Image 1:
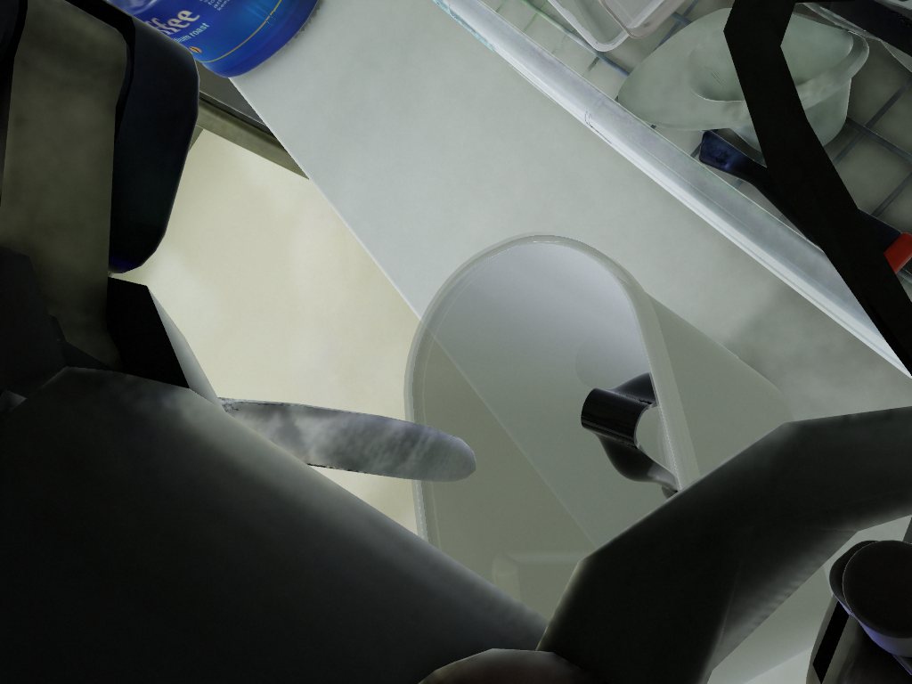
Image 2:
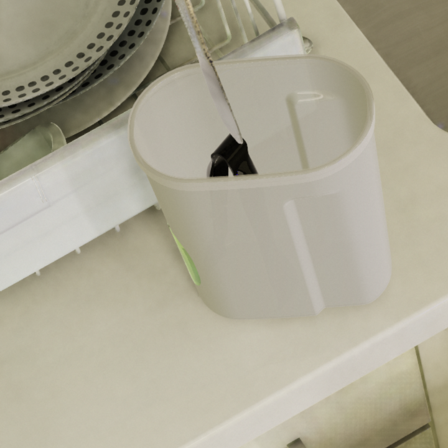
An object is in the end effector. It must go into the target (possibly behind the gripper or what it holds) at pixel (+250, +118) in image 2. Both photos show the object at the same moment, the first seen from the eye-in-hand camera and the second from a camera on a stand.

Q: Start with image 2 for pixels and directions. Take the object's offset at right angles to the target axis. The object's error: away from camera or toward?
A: Toward the camera.
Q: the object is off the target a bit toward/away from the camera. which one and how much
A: toward, 18.8 mm
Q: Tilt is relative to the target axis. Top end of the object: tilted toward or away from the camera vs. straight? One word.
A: toward
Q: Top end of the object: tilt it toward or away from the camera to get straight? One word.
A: away
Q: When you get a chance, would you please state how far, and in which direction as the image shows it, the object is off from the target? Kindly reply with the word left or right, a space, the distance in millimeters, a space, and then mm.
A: left 11.8 mm
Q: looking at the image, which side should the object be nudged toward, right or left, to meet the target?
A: right
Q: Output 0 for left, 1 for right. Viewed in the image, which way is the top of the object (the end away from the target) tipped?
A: 0
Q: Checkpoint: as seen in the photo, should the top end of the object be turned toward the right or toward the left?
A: right
